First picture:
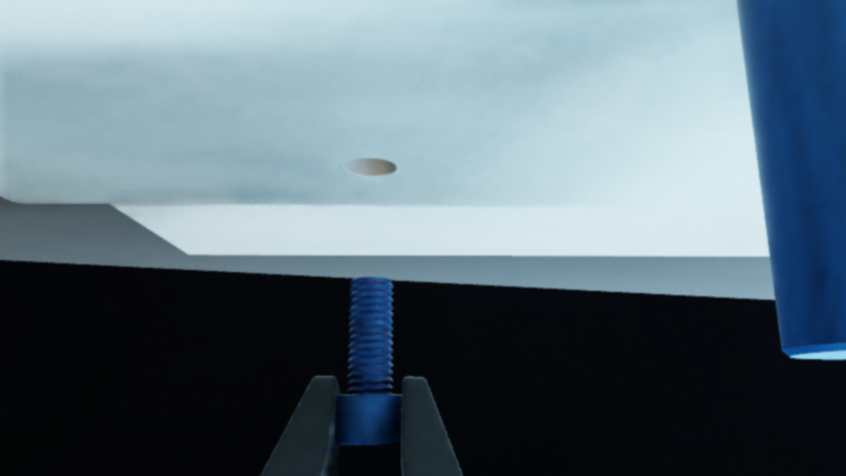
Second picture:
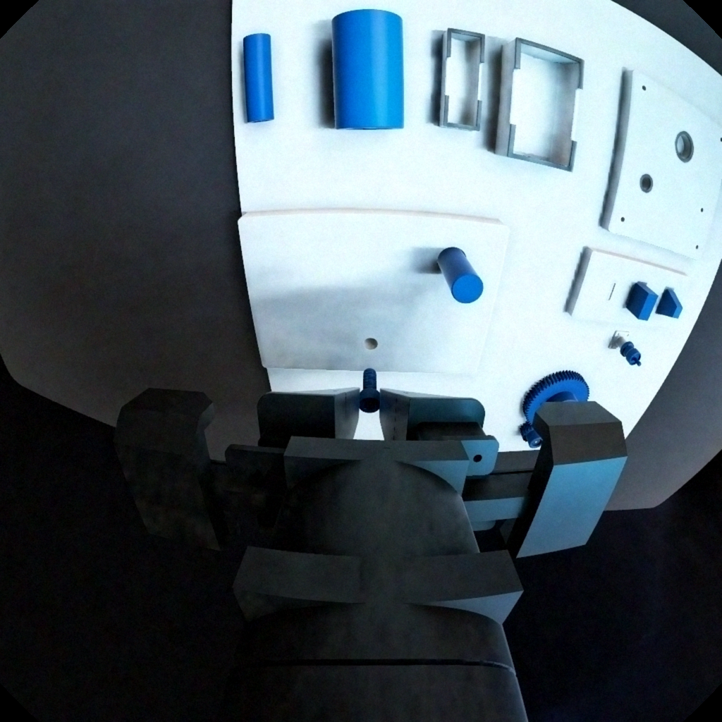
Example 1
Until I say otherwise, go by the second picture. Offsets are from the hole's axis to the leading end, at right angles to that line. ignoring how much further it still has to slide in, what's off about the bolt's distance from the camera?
it's too far
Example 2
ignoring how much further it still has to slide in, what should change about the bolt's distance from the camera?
make it closer
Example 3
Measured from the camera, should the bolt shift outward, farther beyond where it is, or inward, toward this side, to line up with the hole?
Inward
